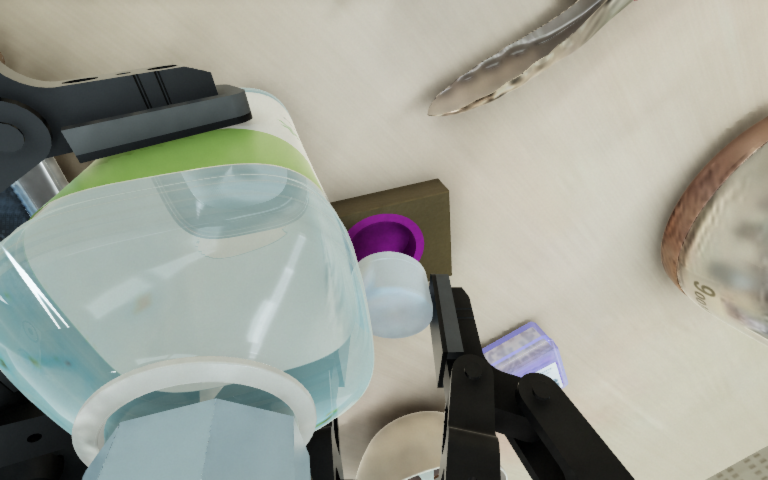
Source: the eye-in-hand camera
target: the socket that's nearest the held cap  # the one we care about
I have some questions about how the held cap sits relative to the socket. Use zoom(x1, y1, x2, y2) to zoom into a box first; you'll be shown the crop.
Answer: zoom(290, 130, 510, 350)
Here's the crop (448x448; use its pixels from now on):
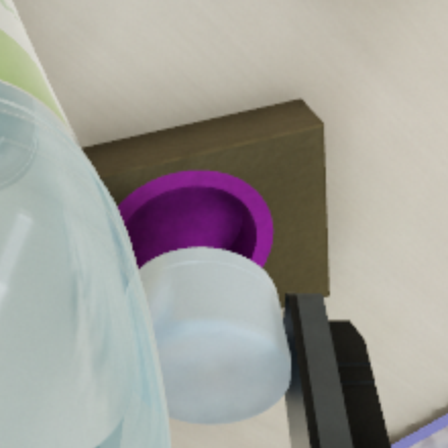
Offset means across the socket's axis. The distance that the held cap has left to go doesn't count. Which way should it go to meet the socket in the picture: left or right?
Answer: Right
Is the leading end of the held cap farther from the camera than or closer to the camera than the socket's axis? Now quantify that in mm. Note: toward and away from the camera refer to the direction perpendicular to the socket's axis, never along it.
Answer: 7 mm closer
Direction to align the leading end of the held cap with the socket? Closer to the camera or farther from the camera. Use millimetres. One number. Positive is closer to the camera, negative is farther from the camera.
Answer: -7
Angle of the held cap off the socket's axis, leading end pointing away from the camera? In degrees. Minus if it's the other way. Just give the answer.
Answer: -3
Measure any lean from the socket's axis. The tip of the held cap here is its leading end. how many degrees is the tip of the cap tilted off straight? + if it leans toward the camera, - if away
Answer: +3°
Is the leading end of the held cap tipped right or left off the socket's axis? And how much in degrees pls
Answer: 15° right
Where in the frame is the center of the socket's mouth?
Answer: [188, 247]
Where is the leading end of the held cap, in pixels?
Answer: [201, 302]
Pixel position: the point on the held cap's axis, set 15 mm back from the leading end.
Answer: [201, 359]
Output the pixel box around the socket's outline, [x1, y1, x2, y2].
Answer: [116, 186, 256, 303]
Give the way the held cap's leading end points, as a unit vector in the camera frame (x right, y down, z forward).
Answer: [0.02, -0.65, 0.76]
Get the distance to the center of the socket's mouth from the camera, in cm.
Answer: 17.8 cm
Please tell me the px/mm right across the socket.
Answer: 4.0
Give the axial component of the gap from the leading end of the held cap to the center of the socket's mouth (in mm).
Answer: 29
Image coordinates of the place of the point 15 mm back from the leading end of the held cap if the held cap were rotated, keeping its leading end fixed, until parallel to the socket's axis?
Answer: [219, 350]
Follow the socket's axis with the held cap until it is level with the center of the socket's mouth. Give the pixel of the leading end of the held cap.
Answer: [173, 229]
